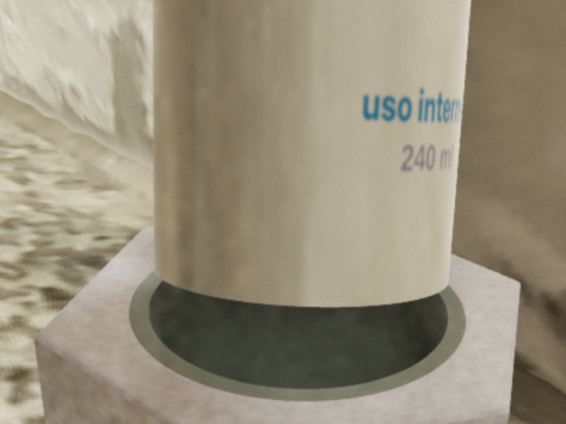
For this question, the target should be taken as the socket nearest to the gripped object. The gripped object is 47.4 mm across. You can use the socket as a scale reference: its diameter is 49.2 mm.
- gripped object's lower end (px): (304, 270)
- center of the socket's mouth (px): (301, 304)
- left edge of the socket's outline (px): (150, 299)
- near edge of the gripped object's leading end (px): (303, 306)
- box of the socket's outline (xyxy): [149, 241, 447, 389]
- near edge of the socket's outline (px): (298, 389)
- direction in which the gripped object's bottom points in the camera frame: [-0.07, 0.96, 0.25]
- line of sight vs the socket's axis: 60°
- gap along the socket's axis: 6.5 mm
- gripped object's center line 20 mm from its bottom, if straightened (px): (308, 154)
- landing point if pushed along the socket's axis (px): (303, 305)
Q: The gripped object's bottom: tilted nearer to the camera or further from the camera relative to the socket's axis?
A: nearer
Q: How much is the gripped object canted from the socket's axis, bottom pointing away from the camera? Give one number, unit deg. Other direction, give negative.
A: -15
